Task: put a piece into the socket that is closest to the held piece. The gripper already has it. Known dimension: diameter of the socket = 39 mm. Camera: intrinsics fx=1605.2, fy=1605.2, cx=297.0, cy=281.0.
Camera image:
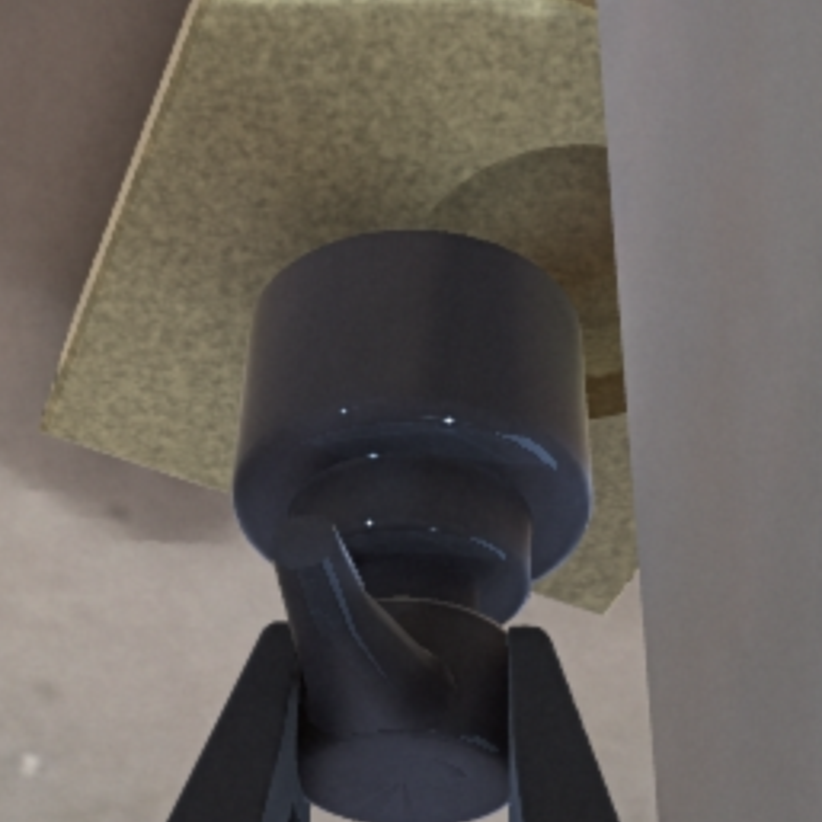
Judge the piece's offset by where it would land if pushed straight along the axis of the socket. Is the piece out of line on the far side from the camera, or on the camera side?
On the camera side, 5.4 mm.
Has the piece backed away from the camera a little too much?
No
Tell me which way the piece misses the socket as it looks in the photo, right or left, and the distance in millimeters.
Left, 17.6 millimeters
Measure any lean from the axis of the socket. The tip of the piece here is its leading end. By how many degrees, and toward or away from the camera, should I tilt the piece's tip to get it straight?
12 degrees, away from the camera.
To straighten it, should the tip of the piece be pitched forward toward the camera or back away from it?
The tip should be pitched back away from the camera.
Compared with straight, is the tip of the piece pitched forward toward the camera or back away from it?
The tip is pitched forward toward the camera.
